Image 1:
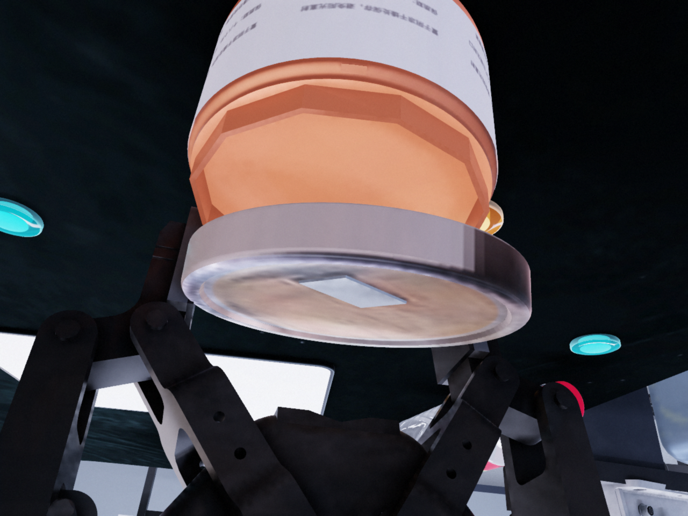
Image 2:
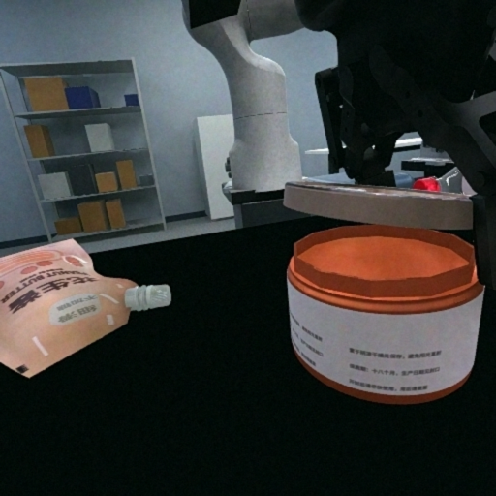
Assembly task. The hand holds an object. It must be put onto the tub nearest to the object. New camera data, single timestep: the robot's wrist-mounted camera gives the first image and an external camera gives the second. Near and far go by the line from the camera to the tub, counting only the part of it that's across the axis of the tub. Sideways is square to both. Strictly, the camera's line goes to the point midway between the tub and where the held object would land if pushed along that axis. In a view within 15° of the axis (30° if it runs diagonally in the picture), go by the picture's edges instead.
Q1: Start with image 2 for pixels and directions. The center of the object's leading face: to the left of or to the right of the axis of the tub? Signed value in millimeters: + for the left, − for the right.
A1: 1
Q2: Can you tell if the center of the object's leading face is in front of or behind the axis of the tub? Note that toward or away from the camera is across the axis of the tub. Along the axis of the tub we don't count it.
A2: Behind
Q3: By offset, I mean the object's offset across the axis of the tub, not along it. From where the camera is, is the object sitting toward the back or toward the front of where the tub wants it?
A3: back
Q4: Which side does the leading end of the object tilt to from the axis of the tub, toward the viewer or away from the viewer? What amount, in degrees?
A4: 7.0° toward
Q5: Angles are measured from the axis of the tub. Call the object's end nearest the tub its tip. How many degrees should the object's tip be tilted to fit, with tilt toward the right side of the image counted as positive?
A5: 7.7°
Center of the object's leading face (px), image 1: [356, 275]
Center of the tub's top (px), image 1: [338, 218]
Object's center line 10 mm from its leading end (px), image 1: [353, 312]
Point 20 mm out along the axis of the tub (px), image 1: [331, 284]
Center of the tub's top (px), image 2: [375, 245]
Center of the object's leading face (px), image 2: [373, 211]
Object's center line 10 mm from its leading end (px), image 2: [376, 190]
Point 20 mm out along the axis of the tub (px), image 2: [376, 203]
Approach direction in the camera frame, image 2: [0.10, 0.95, 0.31]
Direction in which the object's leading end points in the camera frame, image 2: [-0.07, 0.97, 0.25]
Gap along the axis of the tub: 15 mm
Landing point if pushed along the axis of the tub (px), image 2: [372, 241]
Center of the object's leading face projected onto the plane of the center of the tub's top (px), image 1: [359, 228]
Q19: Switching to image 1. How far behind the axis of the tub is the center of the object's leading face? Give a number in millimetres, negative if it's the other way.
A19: 4
